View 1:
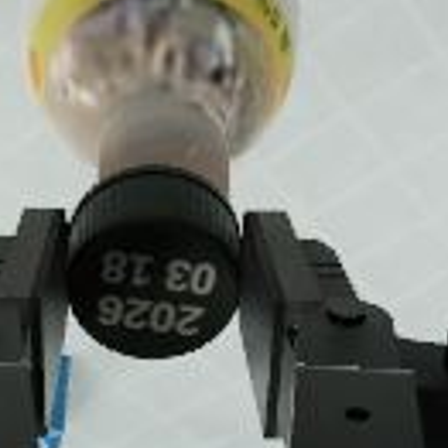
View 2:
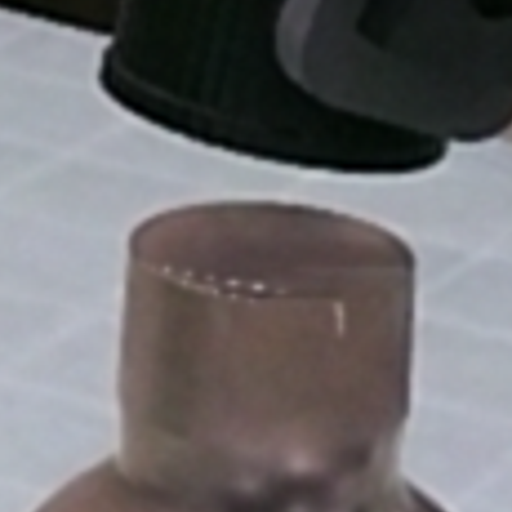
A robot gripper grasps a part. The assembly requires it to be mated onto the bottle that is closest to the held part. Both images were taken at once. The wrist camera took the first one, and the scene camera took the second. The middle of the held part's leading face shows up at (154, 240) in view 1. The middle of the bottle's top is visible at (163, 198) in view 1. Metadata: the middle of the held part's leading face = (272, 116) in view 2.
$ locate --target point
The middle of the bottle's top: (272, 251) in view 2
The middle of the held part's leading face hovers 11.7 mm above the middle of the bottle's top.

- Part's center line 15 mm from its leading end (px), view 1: (154, 289)
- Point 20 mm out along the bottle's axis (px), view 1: (166, 272)
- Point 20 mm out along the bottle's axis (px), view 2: (289, 31)
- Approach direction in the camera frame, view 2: [-0.07, 0.94, 0.34]
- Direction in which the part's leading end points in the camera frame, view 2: [-0.21, 0.94, 0.26]
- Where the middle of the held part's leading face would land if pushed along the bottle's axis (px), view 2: (262, 243)
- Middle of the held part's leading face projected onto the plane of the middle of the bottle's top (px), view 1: (153, 198)

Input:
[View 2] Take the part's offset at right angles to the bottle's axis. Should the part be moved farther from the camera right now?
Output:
No

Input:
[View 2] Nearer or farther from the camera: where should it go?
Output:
nearer

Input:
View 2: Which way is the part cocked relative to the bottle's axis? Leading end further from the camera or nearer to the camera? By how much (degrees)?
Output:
Nearer, 5°

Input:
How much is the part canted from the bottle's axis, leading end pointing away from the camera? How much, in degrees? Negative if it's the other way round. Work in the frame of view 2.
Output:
-5

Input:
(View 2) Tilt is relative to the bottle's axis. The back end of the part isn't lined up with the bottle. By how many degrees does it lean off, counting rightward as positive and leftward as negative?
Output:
+8°

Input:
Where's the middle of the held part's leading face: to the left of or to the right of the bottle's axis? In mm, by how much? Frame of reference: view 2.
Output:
Left, 0.9 mm

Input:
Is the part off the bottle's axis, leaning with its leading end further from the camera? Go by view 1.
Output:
Yes

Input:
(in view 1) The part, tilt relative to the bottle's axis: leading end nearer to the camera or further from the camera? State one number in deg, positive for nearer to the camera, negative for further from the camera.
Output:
-9
